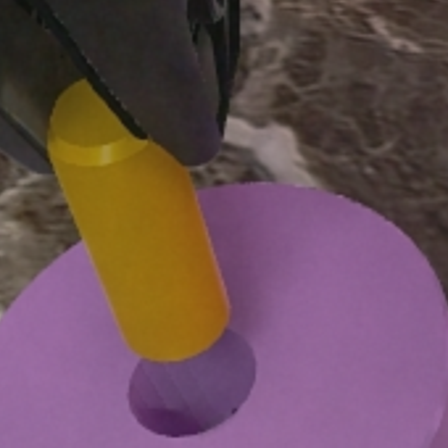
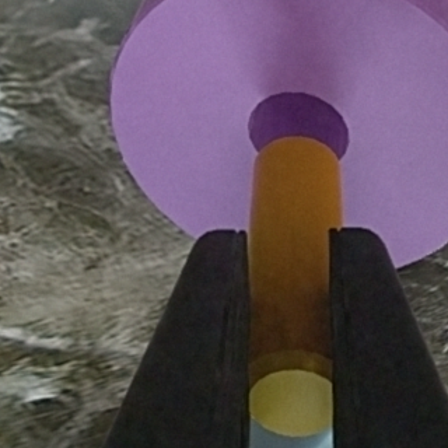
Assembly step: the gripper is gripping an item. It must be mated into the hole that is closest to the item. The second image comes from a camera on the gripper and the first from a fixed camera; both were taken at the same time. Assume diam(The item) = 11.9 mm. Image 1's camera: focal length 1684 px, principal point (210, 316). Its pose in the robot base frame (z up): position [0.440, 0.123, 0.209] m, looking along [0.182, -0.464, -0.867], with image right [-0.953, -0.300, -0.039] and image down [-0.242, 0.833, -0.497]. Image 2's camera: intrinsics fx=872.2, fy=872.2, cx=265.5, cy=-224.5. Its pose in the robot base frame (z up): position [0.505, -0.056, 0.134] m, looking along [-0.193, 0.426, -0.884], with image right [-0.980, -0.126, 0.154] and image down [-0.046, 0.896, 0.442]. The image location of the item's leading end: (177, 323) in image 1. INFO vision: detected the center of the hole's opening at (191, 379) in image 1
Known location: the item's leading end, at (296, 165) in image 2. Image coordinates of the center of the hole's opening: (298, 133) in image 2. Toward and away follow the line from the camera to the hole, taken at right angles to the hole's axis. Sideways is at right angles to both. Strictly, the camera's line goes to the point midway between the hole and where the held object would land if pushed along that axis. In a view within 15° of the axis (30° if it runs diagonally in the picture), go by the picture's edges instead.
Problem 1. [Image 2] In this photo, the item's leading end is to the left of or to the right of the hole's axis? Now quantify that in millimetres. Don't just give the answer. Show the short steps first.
Leading end at (296, 165), hole at (298, 133)
Gap along the axis ≈ 7.9 mm
Pushed straight in, it lands at (303, 123)
Its miss has a component of 3.8 px right
Scale that way ≈ 6.96 px/mm
Offset = 3.8 / 6.96 = 0.5 mm
=> right, 0.5 mm
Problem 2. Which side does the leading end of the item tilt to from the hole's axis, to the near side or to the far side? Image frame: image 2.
far side
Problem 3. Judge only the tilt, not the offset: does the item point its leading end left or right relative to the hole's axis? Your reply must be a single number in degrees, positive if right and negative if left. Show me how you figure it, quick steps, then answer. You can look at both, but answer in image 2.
Leading end at (296, 165)
30 mm back along its center line: (295, 384)
If it were straight, that would be at (260, 385)
The difference has a component of 34.1 px right
At about 9.74 px/mm, that's 34.1 / 9.74 = 3.5 mm
Its rear end leans asin(3.5 / 30) = 7° that way, so its leading end points left
=> -7
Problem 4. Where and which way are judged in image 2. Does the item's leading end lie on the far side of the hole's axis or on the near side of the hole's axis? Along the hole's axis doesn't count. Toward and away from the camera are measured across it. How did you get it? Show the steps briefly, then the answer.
Image 2: leading end at (296, 165), hole at (298, 133)
Image 1: leading end at (177, 323), hole at (191, 379)
Let g be the gap along the axis, d the offset away from image 2's camera, and s the offset to the right in image 2
s ≈ 0.6 mm
In image 2 it looks 4.0 mm out along the axis: 0.69 g + 0.73 d = 4.0
In image 1 it looks 6.0 mm out along the axis: 0.66 g - 0.55 d - 0.51 s = 6.0
Solving: g = 7.9 mm, d = -2.0 mm
=> near side
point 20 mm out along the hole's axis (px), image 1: (125, 266)
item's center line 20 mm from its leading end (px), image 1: (132, 196)
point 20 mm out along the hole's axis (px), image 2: (278, 250)
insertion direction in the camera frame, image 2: [0.16, -0.35, 0.92]
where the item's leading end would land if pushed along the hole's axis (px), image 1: (201, 365)
